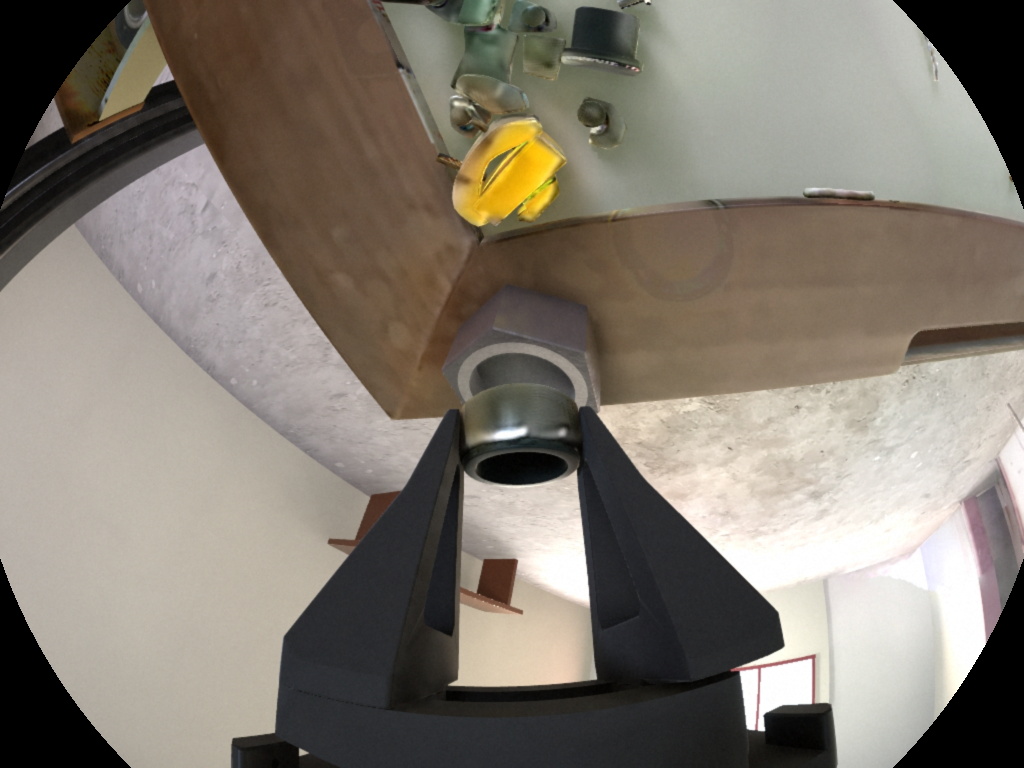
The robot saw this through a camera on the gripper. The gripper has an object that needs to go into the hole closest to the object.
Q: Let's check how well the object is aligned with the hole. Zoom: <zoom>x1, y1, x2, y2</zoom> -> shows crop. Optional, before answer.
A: <zoom>420, 240, 700, 520</zoom>
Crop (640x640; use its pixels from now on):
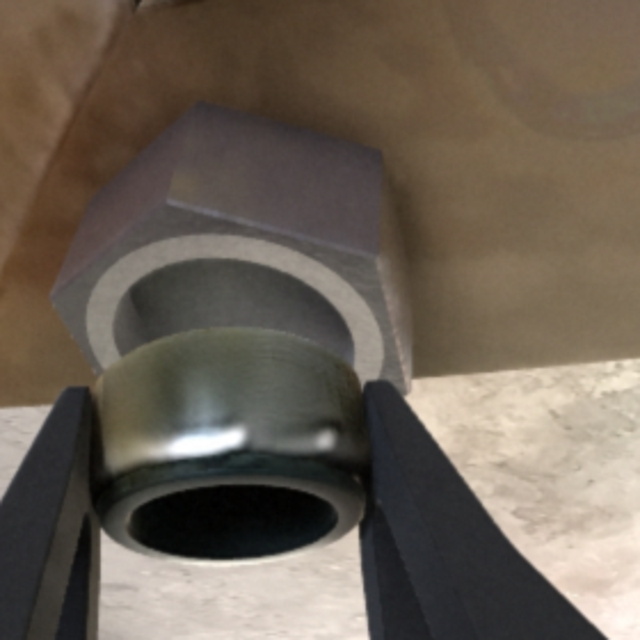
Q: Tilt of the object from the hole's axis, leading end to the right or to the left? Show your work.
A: Leading end at [226, 398]
10 mm back along its center line: [229, 467]
If it were straight, that would be at [214, 460]
The difference has a component of 16.4 px to the right
At about 8.02 px/mm, that's 16.4 / 8.02 = 2.0 mm
Its tail end leans asin(2.0 / 10) = 12° that way, so its leading end points to the left
So: Left
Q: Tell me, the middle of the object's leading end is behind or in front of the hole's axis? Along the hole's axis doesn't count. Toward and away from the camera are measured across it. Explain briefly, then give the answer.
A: Leading end at [226, 398], hole at [232, 349]
Gap along the axis ≈ 17.8 mm
Pushed straight in, it lands at [245, 302]
Its miss has a component of 48.3 px toward the viewer
Scale that way ≈ 4.5 px/mm
Offset = 48.3 / 4.5 = 10.7 mm
So: In front
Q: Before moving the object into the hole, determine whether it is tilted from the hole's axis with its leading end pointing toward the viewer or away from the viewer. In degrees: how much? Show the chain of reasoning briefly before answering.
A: If it were straight, the object would be seen about 53° from end-on
It's seen about 61° from end-on
Its tail end leans 61 - 53 = 8° away from the viewer, so its leading end points toward the viewer
So: 8 degrees toward
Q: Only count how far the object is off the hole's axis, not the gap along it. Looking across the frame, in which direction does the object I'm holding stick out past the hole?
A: To the right.
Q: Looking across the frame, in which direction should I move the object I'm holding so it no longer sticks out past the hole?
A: To the left.
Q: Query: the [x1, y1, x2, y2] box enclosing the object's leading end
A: [92, 322, 360, 456]
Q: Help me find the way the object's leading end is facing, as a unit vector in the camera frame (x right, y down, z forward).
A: [-0.03, -0.83, 0.56]
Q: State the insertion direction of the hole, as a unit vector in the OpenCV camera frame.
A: [0.17, -0.73, 0.67]
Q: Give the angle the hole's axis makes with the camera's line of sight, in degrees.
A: 49
